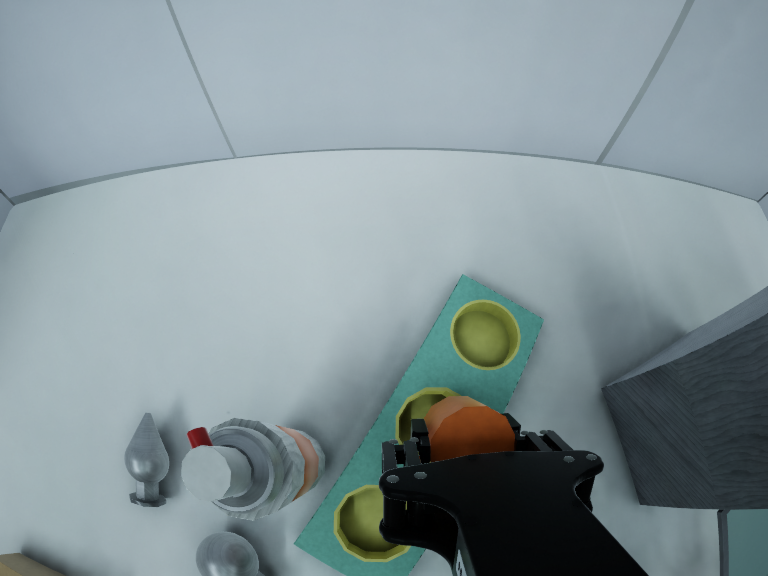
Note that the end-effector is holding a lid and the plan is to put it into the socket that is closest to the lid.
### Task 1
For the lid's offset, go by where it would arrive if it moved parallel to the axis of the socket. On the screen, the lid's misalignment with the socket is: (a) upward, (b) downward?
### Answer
(b) downward
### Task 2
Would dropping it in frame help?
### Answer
No
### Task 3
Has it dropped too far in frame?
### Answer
Yes
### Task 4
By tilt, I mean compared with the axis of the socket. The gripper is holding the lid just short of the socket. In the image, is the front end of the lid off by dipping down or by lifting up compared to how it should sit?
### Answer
up
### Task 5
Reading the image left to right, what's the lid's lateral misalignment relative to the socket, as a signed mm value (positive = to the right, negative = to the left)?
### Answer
+10.4 mm
